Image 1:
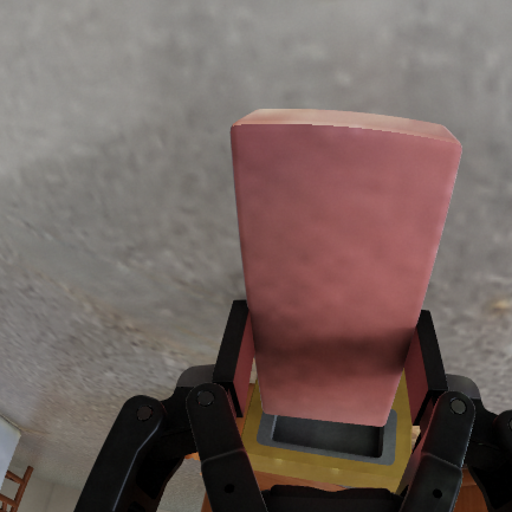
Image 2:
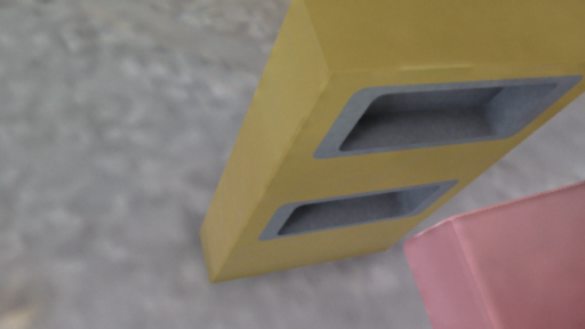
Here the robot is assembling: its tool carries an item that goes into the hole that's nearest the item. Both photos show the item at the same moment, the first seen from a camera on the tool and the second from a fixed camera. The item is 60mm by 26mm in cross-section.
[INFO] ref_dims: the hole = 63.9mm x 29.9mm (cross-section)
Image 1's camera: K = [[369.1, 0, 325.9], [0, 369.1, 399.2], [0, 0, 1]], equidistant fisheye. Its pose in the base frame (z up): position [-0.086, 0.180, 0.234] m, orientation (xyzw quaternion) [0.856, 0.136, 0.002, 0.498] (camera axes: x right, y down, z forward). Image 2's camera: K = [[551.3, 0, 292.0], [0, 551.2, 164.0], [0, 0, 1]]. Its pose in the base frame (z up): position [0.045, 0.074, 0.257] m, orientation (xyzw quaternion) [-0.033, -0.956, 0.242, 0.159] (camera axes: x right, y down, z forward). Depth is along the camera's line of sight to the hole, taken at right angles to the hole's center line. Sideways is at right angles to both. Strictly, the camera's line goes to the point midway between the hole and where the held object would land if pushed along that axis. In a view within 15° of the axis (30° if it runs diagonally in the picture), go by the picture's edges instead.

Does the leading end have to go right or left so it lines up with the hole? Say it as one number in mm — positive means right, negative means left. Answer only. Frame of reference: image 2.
-5
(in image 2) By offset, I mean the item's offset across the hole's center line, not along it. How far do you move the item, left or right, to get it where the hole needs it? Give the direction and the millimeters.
5 mm left
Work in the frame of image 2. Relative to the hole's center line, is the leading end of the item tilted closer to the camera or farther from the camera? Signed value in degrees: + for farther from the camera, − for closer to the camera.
-7.4
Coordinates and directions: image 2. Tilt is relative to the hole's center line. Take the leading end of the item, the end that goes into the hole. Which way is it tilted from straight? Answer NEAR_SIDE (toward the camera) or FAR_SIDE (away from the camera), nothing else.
NEAR_SIDE
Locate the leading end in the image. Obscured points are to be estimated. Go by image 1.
(326, 401)
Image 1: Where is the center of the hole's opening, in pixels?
(329, 426)
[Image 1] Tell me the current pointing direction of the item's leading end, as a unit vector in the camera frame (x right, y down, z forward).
[-0.05, 0.59, 0.80]
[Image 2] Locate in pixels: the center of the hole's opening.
(448, 117)
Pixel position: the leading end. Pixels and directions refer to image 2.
(508, 206)
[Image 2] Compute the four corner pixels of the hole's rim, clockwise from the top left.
(377, 94), (562, 82), (501, 134), (335, 152)
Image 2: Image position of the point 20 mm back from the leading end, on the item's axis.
(539, 276)
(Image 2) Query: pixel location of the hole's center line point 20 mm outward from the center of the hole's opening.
(475, 176)
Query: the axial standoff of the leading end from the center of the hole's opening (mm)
31
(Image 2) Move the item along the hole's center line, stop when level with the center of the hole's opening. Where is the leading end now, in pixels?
(465, 113)
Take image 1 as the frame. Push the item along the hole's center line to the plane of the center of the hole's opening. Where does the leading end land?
(320, 427)
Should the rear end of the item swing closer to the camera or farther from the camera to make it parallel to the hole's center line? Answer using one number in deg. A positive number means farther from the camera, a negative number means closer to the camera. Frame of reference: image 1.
-5.9
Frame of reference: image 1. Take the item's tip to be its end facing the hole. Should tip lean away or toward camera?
away
